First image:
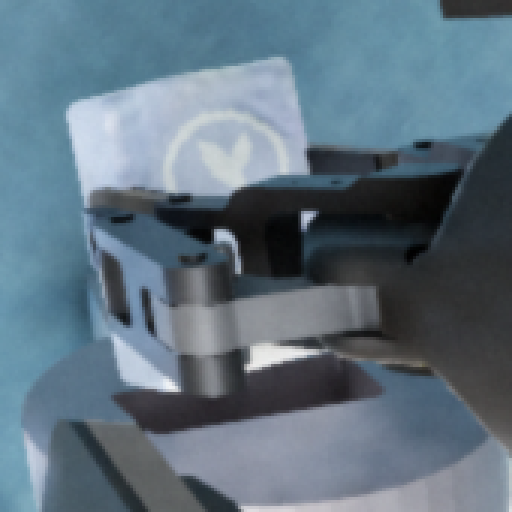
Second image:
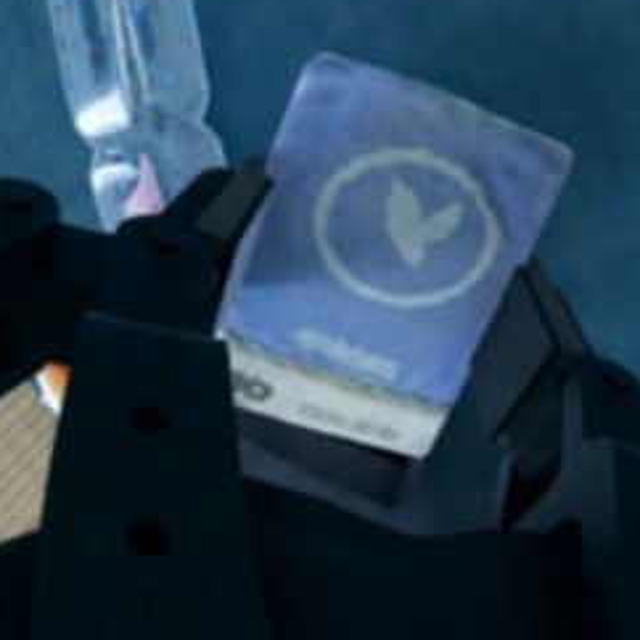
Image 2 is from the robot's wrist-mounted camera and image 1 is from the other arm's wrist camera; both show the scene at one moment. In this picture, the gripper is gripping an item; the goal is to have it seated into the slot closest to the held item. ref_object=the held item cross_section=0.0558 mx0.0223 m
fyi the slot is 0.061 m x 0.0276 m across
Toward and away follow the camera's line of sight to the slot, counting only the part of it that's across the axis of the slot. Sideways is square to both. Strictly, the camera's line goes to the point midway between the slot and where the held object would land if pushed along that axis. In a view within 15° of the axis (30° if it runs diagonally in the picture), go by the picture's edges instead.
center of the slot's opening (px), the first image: (245, 394)
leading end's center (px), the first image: (242, 368)
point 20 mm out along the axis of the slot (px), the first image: (235, 322)
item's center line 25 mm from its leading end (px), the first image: (219, 272)
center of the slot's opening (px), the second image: (306, 420)
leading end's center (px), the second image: (312, 405)
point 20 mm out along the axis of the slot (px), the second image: (326, 372)
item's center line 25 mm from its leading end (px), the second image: (349, 320)
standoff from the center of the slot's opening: 7.3 mm
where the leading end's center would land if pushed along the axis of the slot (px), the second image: (305, 421)
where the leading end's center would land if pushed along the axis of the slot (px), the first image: (246, 394)
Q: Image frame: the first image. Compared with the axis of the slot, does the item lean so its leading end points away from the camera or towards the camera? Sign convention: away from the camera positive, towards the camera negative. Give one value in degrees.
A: -15
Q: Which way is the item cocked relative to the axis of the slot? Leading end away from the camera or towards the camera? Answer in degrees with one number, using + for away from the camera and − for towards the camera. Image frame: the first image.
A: -15
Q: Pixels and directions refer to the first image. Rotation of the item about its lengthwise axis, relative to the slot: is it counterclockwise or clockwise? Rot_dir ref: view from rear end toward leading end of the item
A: counterclockwise
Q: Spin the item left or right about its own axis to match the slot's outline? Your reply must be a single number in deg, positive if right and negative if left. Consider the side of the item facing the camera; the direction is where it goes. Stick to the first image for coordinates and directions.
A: -14
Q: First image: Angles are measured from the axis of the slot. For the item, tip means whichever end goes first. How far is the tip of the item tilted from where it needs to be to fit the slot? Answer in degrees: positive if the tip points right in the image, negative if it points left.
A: +6°
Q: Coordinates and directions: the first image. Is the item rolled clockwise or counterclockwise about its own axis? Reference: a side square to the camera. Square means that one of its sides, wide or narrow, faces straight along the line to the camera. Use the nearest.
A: counterclockwise
